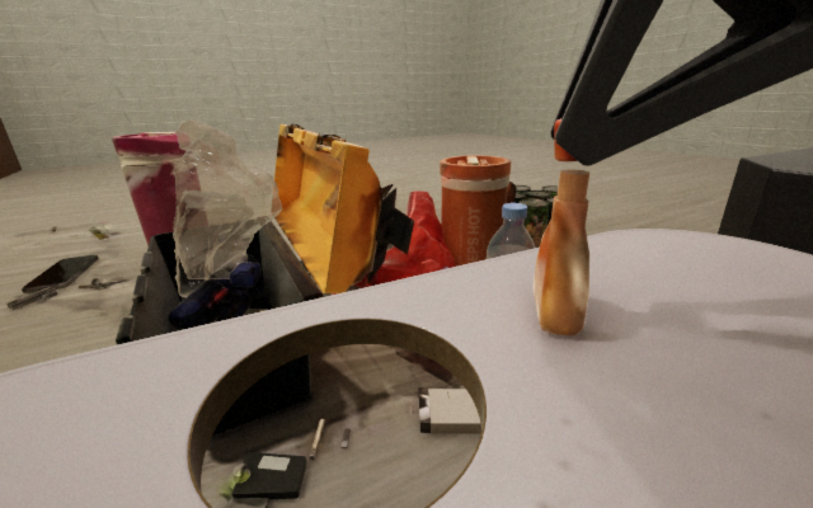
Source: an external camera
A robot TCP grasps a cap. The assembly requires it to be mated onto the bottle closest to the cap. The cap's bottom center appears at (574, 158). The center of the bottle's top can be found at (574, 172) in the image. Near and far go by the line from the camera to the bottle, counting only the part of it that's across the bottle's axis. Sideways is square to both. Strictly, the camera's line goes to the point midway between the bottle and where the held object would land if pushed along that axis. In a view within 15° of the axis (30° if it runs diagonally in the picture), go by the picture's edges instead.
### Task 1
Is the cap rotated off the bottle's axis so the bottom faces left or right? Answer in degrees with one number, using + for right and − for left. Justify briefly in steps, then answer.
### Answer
Bottom at (574, 158)
10 mm back along its center line: (573, 128)
If it were straight, that would be at (578, 127)
The difference has a component of 4.5 px left
At about 3.24 px/mm, that's 4.5 / 3.24 = 1.4 mm
Its top leans asin(1.4 / 10) = 8° that way, so its bottom points right
Answer: 8
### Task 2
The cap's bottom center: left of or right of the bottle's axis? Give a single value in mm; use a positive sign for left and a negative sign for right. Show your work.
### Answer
Bottom at (574, 158), bottle at (574, 172)
Gap along the axis ≈ 3.8 mm
Pushed straight on, it lands at (572, 169)
Its miss has a component of 2.6 px left
Scale that way ≈ 3.16 px/mm
Offset = 2.6 / 3.16 = 0.8 mm
Answer: 0.8
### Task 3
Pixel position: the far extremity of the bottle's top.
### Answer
(575, 169)
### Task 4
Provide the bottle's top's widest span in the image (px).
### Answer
29 px
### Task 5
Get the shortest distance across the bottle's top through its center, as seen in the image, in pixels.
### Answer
5 px
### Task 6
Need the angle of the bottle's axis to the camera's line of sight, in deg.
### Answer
80 degrees
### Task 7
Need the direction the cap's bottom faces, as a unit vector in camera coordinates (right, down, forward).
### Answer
[0.17, 0.91, 0.36]
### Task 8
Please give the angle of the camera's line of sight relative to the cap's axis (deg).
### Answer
79 degrees
